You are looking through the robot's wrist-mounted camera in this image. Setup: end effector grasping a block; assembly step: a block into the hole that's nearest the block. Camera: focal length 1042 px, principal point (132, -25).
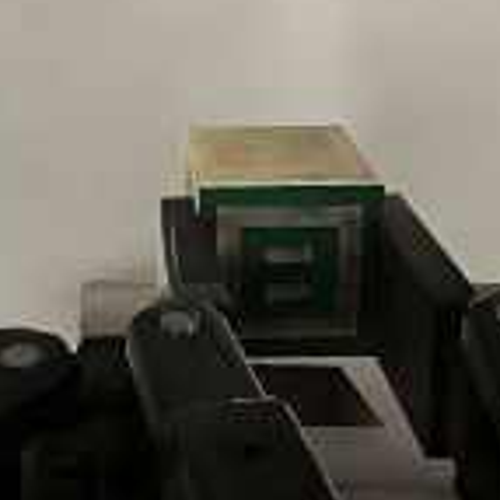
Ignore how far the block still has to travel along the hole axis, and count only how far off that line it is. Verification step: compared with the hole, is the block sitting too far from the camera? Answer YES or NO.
YES
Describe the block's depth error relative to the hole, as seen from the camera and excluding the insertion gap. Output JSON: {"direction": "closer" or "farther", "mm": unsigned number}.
{"direction": "farther", "mm": 6.9}
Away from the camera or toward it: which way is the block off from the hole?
away
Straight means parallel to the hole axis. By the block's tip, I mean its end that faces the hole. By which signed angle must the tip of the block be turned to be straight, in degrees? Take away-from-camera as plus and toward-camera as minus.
-15°
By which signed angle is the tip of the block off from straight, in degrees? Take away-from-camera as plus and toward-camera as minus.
+15°
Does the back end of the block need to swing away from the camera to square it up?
Yes
